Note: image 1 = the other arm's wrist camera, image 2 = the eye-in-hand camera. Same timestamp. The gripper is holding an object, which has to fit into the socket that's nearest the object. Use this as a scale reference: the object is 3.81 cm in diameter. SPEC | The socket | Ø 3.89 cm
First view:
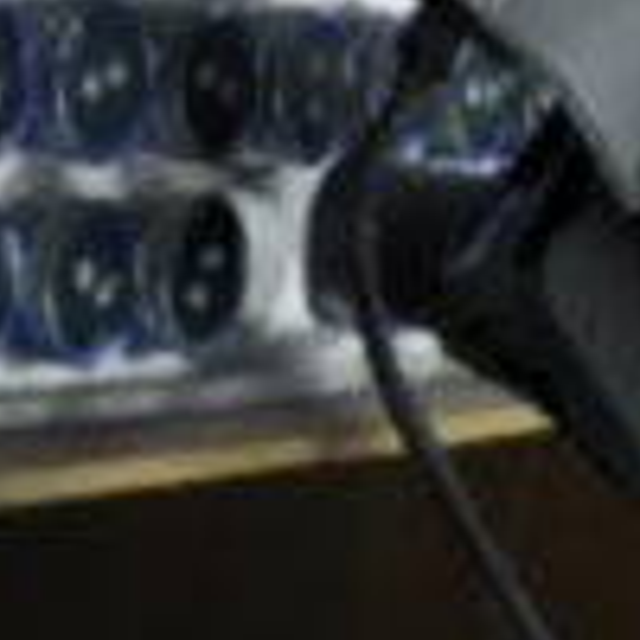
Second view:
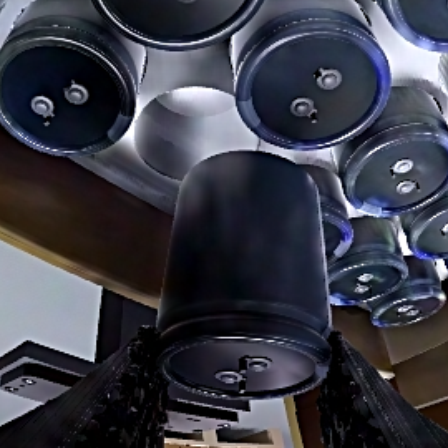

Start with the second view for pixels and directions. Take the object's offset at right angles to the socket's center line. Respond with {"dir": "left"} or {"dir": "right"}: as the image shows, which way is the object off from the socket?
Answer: {"dir": "right"}
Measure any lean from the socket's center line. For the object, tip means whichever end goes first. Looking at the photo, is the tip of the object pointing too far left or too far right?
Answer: It's pointing too far right.
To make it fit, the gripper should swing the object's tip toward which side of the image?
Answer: Left
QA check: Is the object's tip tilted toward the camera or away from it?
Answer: The tip is tilted 3° away from the camera.
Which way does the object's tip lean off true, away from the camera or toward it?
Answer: Away
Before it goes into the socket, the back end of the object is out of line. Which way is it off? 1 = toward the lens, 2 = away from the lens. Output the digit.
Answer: 1
